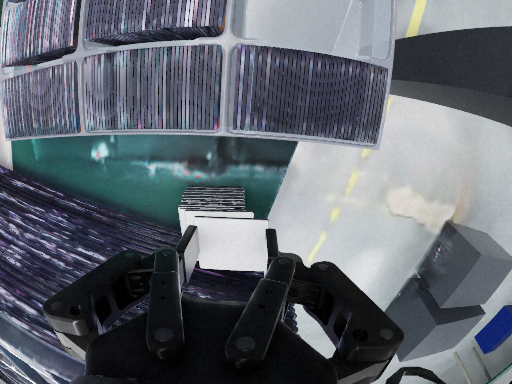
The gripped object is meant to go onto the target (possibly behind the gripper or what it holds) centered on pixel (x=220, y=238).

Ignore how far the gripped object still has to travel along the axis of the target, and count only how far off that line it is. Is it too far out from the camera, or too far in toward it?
Too far in toward the camera, 3.0 mm.
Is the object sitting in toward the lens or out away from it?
in
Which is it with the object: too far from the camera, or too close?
Too close to the camera, 3.0 mm.
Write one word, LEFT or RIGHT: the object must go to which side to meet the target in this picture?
LEFT
